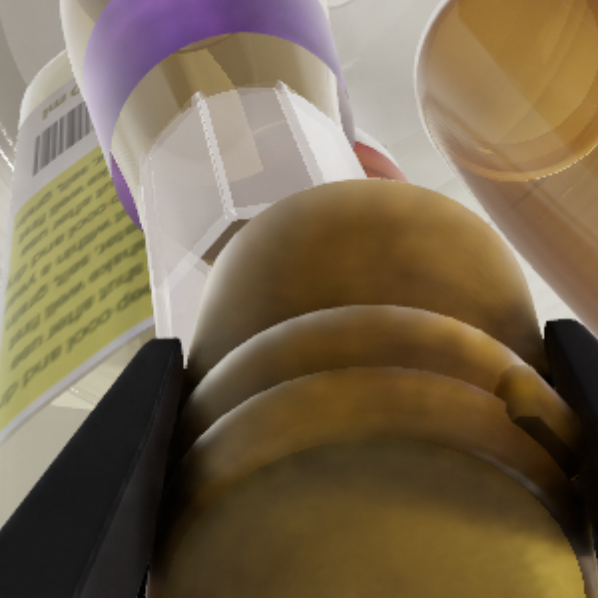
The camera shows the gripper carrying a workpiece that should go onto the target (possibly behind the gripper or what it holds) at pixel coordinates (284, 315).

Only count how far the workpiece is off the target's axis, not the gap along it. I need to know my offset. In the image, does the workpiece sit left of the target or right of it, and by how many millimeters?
Right of it, 8 mm
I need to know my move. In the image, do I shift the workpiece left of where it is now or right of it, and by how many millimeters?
Left of it, 8 mm
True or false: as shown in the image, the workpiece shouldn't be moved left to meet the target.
False
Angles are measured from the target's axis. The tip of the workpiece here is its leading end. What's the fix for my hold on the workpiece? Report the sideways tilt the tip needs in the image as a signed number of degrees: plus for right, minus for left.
-13°
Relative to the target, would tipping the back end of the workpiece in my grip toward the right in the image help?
Yes
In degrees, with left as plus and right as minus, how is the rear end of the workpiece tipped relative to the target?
+13°
